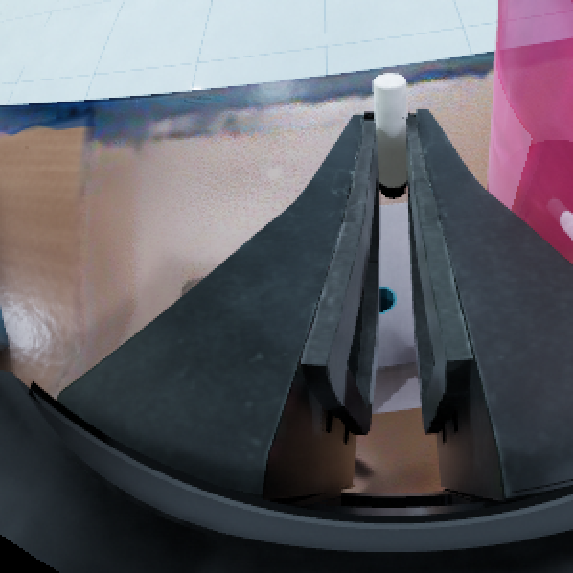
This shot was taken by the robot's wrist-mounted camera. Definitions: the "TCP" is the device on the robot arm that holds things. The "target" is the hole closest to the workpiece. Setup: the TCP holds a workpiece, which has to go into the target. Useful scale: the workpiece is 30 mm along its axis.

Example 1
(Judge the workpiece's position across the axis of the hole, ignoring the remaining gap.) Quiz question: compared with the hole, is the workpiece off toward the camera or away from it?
Away from it
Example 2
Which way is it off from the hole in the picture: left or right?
Right
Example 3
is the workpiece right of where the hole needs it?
yes
